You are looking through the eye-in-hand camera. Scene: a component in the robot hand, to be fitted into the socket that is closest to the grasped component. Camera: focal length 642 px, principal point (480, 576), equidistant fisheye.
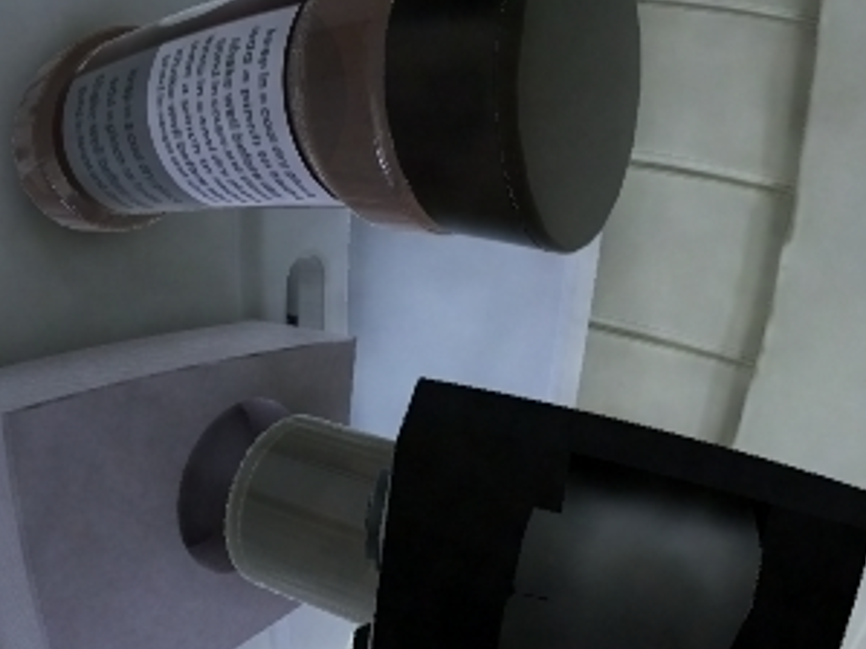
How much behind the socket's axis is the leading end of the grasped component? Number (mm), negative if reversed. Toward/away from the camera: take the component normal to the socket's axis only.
5.5

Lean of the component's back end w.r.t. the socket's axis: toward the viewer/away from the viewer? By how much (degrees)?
away, 8.9 deg

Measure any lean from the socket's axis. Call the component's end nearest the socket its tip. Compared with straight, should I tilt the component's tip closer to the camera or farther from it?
Farther from the camera.
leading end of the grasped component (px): (270, 495)
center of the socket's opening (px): (246, 487)
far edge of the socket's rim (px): (295, 505)
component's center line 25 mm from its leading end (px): (357, 525)
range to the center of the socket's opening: 16.1 cm
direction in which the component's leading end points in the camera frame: [-0.93, -0.33, 0.17]
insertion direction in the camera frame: [-0.89, -0.33, 0.32]
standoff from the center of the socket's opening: 3.6 mm
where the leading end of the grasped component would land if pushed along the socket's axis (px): (259, 491)
